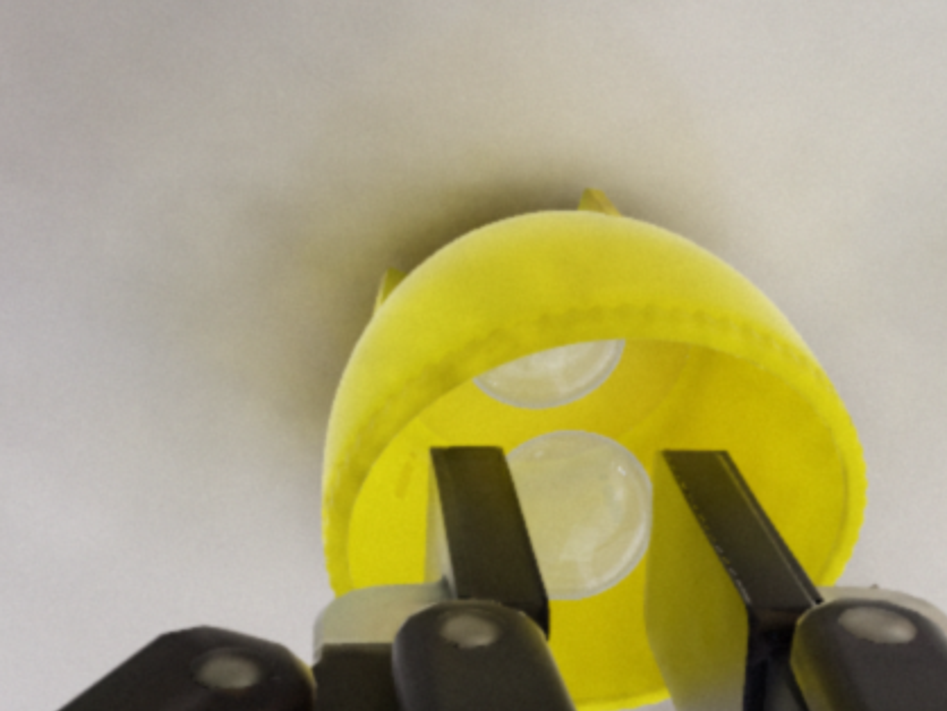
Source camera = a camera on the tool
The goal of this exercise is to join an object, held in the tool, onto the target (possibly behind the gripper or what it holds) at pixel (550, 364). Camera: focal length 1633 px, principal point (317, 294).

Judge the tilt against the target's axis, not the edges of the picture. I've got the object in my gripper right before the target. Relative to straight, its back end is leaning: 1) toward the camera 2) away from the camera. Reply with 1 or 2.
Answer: 1
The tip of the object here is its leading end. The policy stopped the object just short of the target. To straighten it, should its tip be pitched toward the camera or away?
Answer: Its tip should be pitched toward the camera.
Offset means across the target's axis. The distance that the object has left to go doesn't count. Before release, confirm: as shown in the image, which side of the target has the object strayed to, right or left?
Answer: Left
